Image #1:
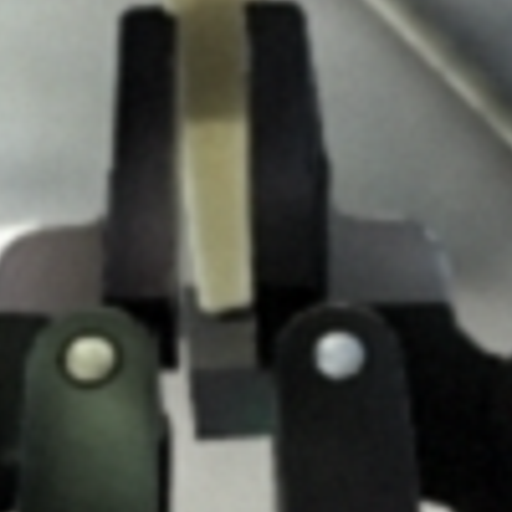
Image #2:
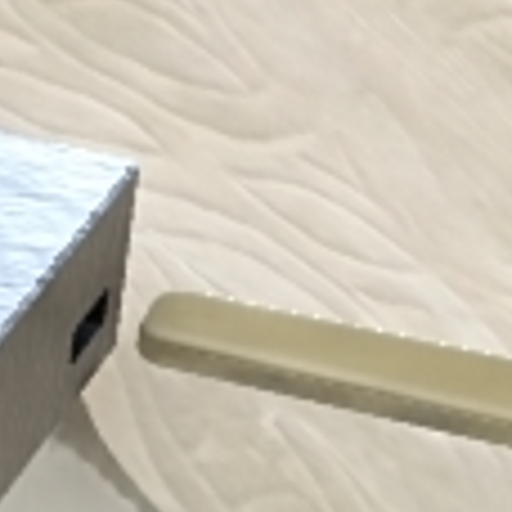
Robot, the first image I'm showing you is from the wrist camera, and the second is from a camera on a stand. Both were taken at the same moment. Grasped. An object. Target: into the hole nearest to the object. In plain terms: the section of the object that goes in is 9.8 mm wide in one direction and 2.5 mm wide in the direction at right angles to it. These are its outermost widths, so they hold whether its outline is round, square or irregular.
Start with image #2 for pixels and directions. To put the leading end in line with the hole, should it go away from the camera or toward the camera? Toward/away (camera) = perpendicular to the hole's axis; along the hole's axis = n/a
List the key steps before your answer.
Image #2: leading end at [145, 321], hole at [89, 326]
Image #1: leading end at [226, 303], hole at [247, 311]
Let g be the gap along the axis, d the offset away from image #2's camera, and s the offset downward in image #2
s ≈ -1.3 mm
In image #2 it looks 4.2 mm out along the axis: 0.98 g + 0.21 d = 4.2
In image #1 it looks -3.5 mm across the axis (right is positive): -0.94 d + 0.35 s = -3.5
Solving: g = 3.6 mm, d = 3.2 mm
=> Toward
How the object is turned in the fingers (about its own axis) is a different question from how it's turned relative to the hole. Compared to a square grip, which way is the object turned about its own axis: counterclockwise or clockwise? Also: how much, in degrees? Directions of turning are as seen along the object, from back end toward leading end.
Counterclockwise, 11°
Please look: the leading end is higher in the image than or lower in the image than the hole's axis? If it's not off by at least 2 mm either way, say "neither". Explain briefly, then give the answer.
Leading end at [145, 321], hole at [89, 326]
Gap along the axis ≈ 3.6 mm
Pushed straight in, it lands at [101, 311]
Its miss has a component of 17.0 px up in the image
Scale that way ≈ 12.71 px/mm
Offset = 17.0 / 12.71 = 1.3 mm
=> neither
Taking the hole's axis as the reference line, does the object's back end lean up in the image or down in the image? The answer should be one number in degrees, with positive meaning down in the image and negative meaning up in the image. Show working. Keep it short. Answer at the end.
Leading end at [145, 321]
20 mm back along its center line: [389, 375]
If it were straight, that would be at [389, 375]
The difference has a component of 0.3 px down in the image
At about 12.78 px/mm, that's 0.3 / 12.78 = 0.0 mm
Its back end leans asin(0.0 / 20) = 0° that way
=> 0
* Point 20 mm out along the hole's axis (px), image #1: [247, 257]
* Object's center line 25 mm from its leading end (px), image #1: [224, 231]
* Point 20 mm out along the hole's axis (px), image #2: [335, 380]
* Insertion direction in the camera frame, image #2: [-0.96, -0.21, 0.17]
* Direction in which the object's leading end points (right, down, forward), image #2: [-0.96, -0.21, 0.17]
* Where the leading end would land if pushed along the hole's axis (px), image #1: [227, 312]
